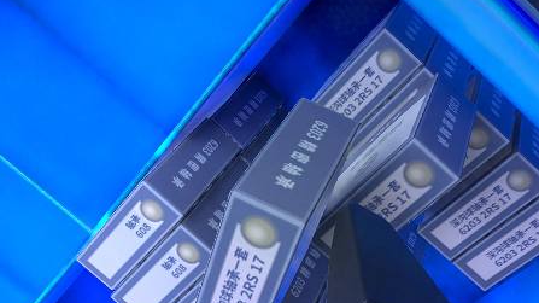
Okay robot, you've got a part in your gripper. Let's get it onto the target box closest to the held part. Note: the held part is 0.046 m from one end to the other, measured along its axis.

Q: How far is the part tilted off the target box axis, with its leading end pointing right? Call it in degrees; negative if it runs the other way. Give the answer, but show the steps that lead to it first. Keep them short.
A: Leading end at (303, 179)
30 mm back along its center line: (264, 245)
If it were straight, that would be at (264, 243)
The difference has a component of 0.2 px right
At about 4.23 px/mm, that's 0.2 / 4.23 = 0.0 mm
Its back end leans asin(0.0 / 30) = 0° that way
Answer: 0
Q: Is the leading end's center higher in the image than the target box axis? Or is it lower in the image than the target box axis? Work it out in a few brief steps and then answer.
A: Leading end at (303, 179), target box at (354, 95)
Gap along the axis ≈ 47.0 mm
Pushed straight on, it lands at (348, 109)
Its miss has a component of 14.5 px toward the bottom of the picture
Scale that way ≈ 2.94 px/mm
Offset = 14.5 / 2.94 = 4.9 mm
Answer: Lower
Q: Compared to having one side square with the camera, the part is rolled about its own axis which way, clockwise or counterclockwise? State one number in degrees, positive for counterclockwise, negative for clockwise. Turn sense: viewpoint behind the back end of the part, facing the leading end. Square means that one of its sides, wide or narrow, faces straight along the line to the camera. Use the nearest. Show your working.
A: Across its leading end, its midline runs from (276, 167) to (331, 192)
Square to the camera, that would run from (277, 163) to (330, 195)
So it's rolled about 8° counterclockwise
Answer: 8
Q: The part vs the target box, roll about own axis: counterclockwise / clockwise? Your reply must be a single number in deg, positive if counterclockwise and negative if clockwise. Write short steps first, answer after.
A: Across its leading end, its midline runs from (276, 167) to (331, 192)
Matched to the target box, that would run from (280, 159) to (326, 200)
So it's rolled about 20° counterclockwise
Answer: 20
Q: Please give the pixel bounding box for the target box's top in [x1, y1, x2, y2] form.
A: [292, 25, 424, 156]
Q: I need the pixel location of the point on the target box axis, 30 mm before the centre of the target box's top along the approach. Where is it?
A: (329, 136)
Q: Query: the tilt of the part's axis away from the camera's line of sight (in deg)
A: 35 degrees
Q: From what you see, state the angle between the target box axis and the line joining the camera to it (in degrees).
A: 26 degrees
